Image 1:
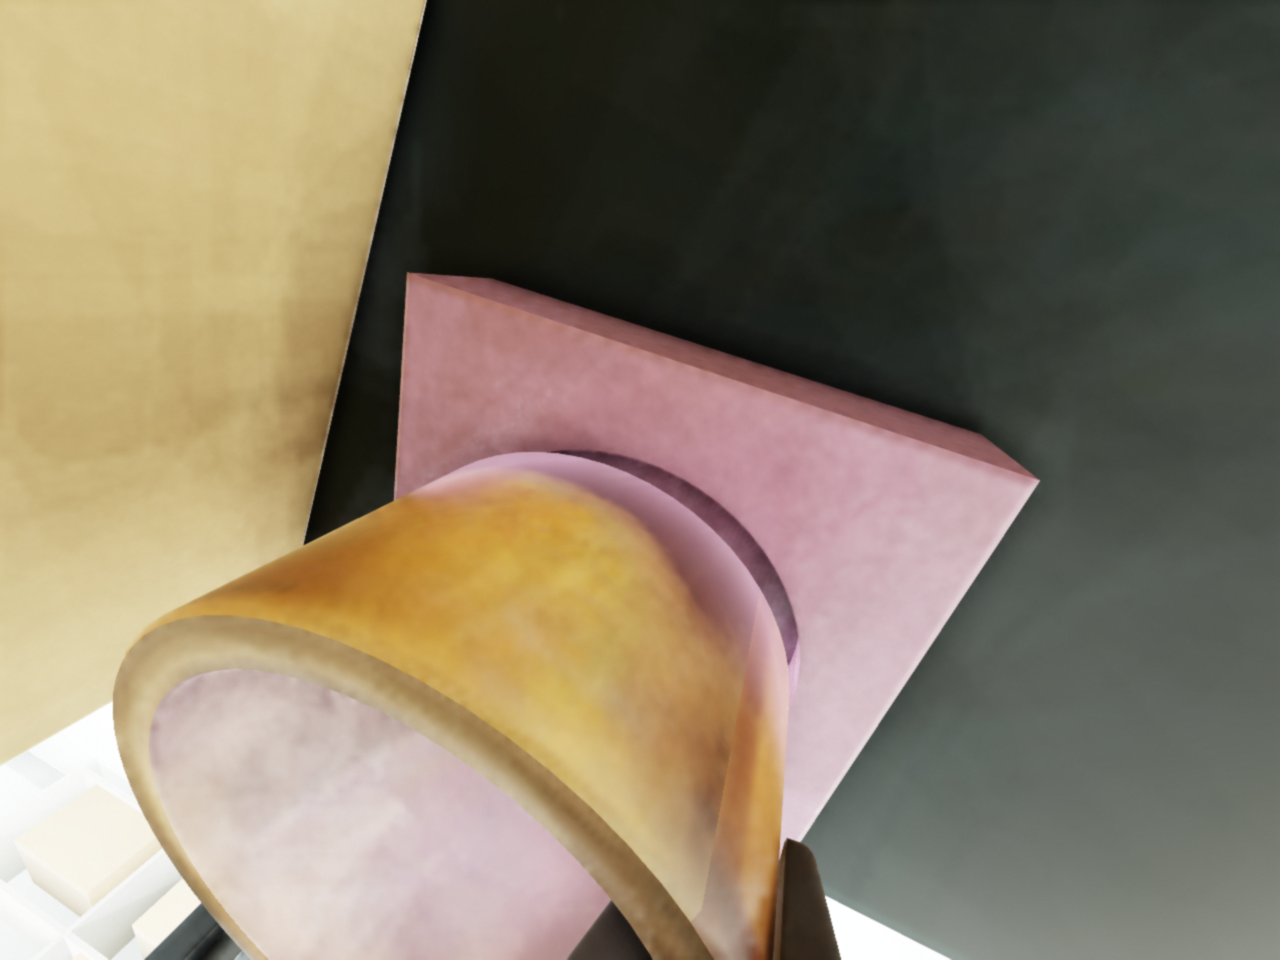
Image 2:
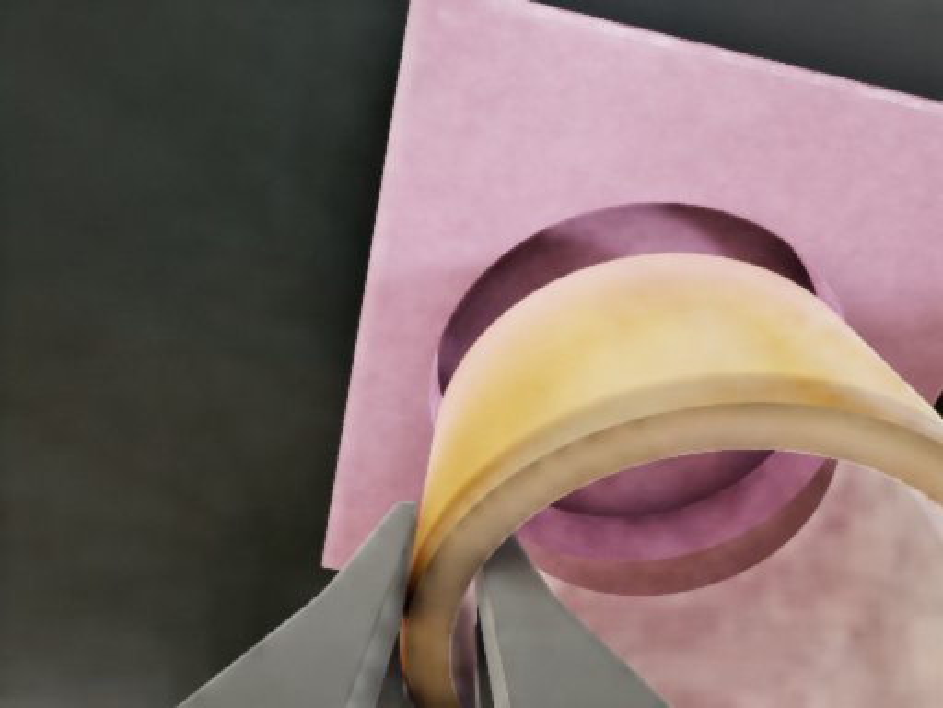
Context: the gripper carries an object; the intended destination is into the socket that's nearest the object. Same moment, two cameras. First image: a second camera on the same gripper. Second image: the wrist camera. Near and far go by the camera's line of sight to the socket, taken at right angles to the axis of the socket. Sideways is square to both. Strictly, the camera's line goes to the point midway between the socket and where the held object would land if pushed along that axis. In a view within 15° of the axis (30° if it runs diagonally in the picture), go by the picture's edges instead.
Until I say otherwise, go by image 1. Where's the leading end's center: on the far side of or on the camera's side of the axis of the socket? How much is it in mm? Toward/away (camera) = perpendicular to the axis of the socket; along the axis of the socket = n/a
camera's side, 3.2 mm
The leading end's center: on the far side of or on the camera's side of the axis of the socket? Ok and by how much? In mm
camera's side, 3.2 mm
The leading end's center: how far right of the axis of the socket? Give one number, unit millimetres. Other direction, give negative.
-3.0
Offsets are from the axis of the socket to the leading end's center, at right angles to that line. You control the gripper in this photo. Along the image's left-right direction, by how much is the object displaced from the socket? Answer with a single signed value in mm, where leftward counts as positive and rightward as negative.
+3.0 mm
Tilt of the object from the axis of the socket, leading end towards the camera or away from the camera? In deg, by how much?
towards, 1°
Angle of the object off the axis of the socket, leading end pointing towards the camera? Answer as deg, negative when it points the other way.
1
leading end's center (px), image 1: x=569, y=653
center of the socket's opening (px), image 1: x=600, y=632
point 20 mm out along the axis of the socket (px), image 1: x=559, y=696
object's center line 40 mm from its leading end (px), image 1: x=429, y=858
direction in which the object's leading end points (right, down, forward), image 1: [0.31, -0.34, 0.89]
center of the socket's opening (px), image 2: x=635, y=405
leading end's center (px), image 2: x=650, y=460
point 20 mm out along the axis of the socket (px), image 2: x=652, y=464
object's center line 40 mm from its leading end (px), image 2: x=699, y=624
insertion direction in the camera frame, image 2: [0.06, -0.46, 0.89]
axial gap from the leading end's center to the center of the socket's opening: 12.9 mm
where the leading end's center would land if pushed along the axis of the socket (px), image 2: x=640, y=423
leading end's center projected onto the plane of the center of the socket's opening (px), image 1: x=595, y=615
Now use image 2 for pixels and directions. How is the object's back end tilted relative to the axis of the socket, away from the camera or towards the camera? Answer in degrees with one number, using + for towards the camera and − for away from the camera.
1
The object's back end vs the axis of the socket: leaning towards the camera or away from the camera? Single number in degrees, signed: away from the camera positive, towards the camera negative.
-1
